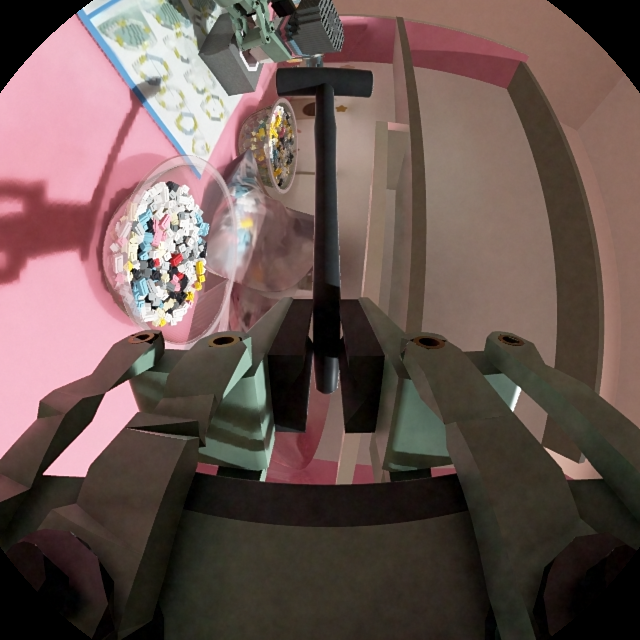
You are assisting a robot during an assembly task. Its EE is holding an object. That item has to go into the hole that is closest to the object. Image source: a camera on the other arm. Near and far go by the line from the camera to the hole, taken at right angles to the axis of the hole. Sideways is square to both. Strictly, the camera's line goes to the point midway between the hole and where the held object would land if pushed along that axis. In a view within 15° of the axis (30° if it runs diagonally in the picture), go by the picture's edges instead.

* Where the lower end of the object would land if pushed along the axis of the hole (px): [251, 46]
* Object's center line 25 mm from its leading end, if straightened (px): [278, 42]
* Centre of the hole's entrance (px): [251, 46]
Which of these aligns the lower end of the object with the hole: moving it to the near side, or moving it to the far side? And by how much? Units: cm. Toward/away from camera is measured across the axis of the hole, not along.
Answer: Can't tell exactly from this view: somewhere between 0.60 cm to the near side and 0.90 cm to the far side. A closer look or another angle would help.
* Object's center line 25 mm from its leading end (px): [276, 40]
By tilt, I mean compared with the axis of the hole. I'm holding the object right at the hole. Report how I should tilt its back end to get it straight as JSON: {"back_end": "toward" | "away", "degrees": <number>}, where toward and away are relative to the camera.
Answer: {"back_end": "away", "degrees": 11}
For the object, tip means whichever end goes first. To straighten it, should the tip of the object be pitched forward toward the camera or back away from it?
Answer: The tip should be pitched forward toward the camera.
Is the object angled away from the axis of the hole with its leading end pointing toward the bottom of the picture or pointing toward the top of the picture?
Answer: Down
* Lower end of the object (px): [260, 45]
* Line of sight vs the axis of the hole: 68°
